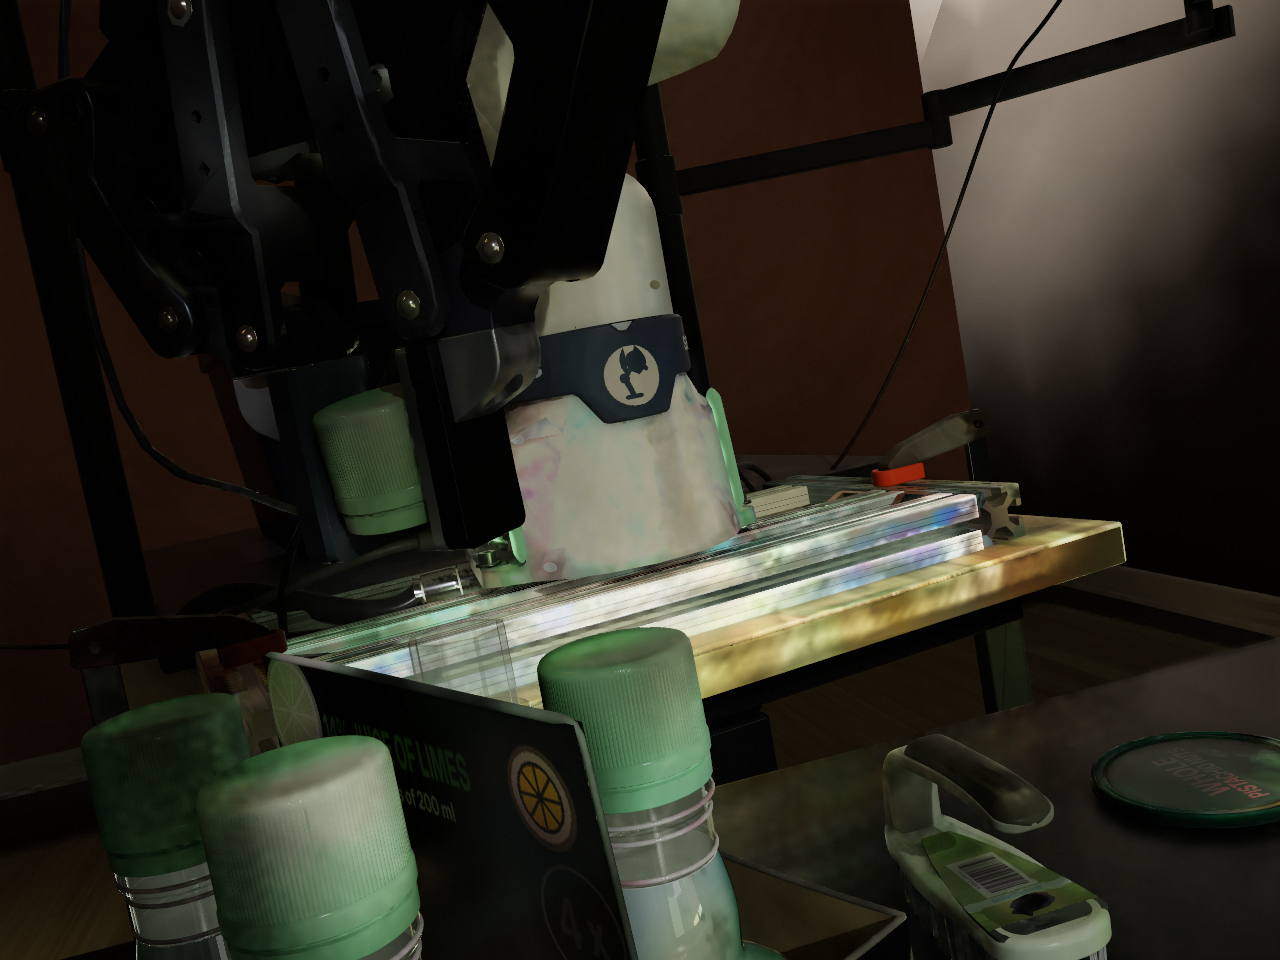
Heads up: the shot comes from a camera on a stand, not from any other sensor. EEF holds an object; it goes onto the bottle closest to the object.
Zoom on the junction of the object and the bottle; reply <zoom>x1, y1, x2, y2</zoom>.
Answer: <zoom>220, 310, 620, 710</zoom>
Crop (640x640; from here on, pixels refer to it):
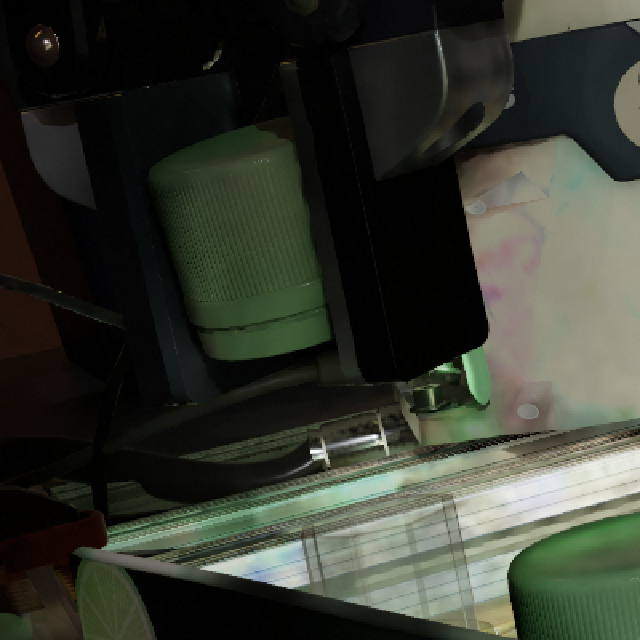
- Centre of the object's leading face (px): (307, 320)
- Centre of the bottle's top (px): (378, 515)
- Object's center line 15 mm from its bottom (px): (270, 202)
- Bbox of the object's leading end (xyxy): [205, 282, 408, 361]
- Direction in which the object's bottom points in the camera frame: [0.24, 0.93, 0.27]
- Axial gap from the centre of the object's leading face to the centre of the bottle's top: 26.8 mm
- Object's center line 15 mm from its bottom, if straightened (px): (282, 197)
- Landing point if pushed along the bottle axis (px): (350, 535)

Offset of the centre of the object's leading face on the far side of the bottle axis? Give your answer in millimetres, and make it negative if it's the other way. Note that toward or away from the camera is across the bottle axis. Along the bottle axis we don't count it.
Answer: -8.3

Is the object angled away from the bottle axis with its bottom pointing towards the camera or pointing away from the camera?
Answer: Away

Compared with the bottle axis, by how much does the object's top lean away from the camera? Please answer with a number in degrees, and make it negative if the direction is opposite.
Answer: -9

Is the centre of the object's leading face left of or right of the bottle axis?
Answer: Left

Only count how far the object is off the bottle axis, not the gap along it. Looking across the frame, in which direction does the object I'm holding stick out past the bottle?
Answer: To the left.

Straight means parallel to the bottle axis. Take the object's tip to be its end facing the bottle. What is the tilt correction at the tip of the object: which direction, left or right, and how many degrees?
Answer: Left, 6°

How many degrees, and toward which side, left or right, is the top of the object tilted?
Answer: 6 degrees, left
